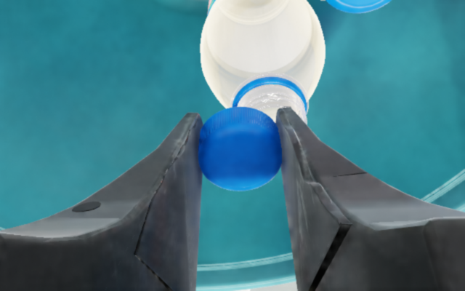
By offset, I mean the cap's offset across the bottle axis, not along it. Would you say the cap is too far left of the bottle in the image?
Yes
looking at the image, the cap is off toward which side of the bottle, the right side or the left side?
the left side
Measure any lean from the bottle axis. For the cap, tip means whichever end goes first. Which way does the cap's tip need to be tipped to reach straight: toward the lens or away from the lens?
Toward the lens, by 3°.
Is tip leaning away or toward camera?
away
